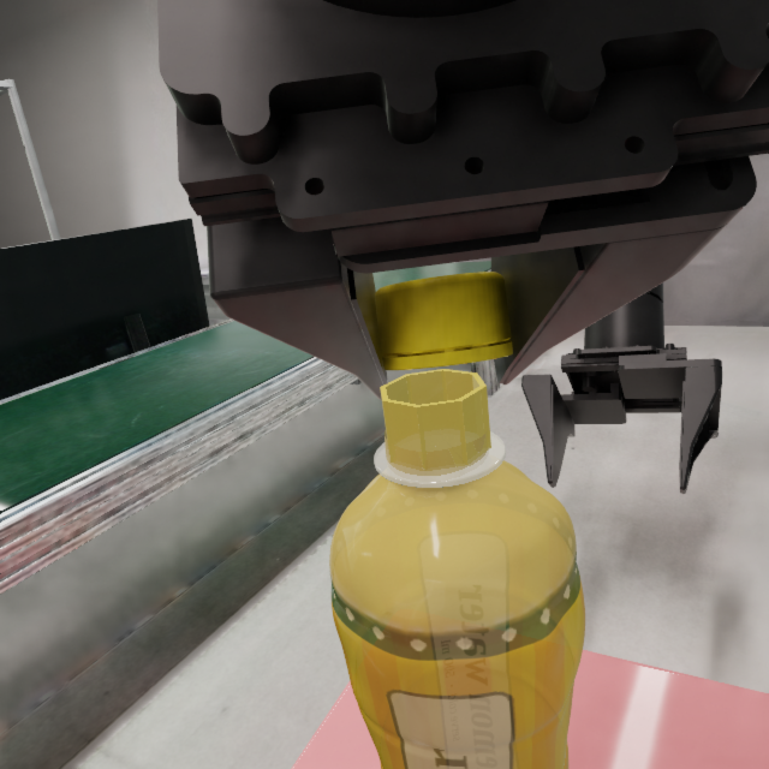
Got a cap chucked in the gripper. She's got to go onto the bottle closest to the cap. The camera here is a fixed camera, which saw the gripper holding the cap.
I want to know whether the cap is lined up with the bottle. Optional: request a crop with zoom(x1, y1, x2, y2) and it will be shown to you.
zoom(340, 230, 590, 480)
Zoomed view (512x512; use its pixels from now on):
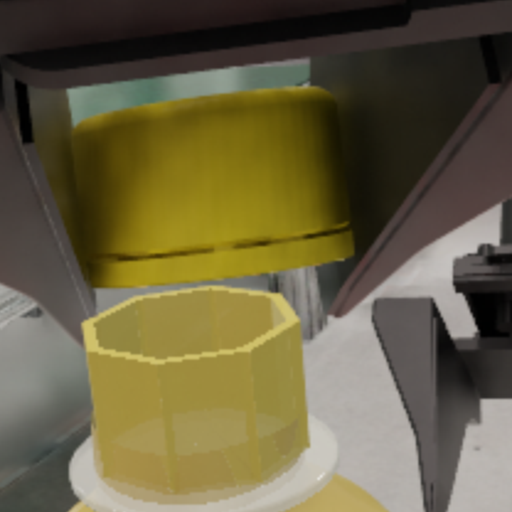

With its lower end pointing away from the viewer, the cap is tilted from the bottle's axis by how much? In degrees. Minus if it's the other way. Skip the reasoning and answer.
-14

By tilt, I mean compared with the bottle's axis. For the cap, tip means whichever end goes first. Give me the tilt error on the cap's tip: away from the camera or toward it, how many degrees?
Toward the camera, 14°

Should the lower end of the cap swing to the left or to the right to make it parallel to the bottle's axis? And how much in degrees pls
Left, 1 deg

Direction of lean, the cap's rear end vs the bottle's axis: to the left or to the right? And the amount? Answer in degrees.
Left, 1 deg

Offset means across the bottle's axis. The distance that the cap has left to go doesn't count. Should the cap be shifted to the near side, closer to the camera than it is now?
Yes

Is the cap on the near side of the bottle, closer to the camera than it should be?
No
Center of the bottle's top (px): [187, 321]
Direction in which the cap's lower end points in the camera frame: [0.13, 0.99, 0.09]
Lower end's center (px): [219, 270]
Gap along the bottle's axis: 4.5 mm
